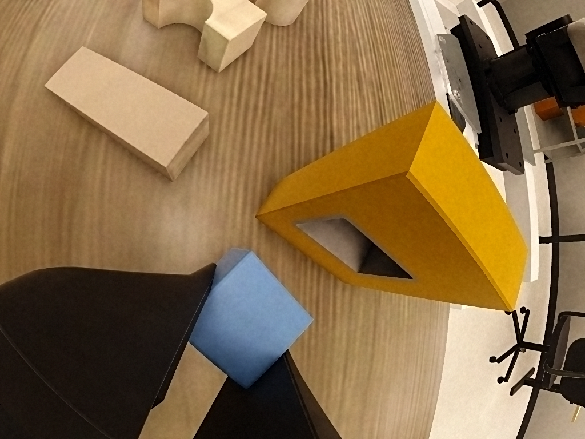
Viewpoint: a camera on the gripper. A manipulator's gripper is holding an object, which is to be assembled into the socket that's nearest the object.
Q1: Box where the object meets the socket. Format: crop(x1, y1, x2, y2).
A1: crop(120, 79, 480, 439)
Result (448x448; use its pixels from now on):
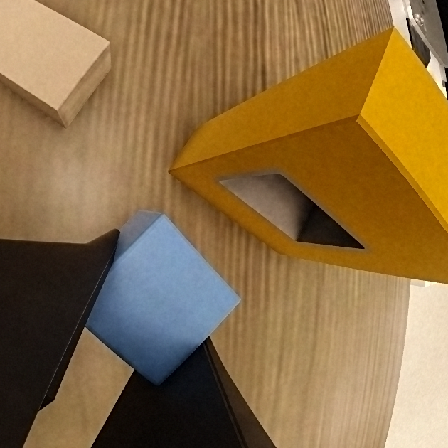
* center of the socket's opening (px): (289, 214)
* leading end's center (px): (186, 252)
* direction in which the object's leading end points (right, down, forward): [0.68, -0.64, 0.35]
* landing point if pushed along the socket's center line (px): (231, 179)

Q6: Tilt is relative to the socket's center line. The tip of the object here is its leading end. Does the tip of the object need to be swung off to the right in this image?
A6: No.

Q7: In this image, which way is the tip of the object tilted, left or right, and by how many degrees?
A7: Right, 13 degrees

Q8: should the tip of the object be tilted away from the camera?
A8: no

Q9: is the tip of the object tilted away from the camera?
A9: yes

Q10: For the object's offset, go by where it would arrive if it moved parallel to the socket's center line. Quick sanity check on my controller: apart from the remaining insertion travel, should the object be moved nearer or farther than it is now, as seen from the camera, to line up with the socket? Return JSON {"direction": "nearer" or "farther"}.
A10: {"direction": "farther"}

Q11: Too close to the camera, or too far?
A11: Too close.

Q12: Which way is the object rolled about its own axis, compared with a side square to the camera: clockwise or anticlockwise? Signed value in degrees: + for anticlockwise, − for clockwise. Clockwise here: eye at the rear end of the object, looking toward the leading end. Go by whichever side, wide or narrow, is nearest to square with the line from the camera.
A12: -18
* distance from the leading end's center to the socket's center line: 19.3 mm
